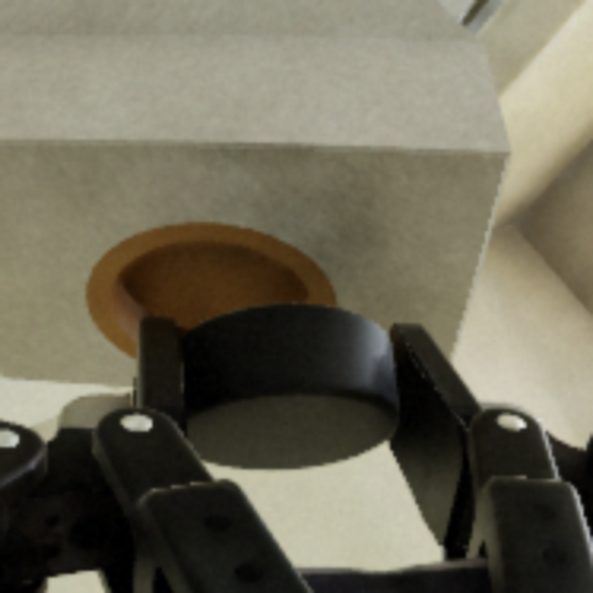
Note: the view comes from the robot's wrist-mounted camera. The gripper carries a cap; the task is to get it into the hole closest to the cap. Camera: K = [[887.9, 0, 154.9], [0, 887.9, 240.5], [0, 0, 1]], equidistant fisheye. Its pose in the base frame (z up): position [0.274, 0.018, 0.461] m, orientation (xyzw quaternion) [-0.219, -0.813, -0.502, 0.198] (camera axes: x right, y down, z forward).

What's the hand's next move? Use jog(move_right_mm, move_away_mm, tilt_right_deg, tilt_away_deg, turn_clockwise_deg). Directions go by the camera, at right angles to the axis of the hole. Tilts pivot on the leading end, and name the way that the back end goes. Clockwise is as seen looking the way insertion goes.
jog(-14.7, 10.5, -5, -10, 0)
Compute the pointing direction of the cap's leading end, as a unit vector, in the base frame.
[-0.53, 0.16, -0.83]
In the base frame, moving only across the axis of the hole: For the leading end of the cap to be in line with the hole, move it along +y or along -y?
+y
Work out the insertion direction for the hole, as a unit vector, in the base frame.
[-0.57, 0.33, -0.75]
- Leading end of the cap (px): (280, 353)
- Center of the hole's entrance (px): (210, 310)
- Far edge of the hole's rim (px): (209, 368)
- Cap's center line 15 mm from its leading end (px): (284, 426)
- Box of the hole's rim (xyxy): [110, 241, 313, 368]
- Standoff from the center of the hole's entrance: 17.7 mm
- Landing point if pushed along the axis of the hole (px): (282, 283)
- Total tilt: 11 degrees
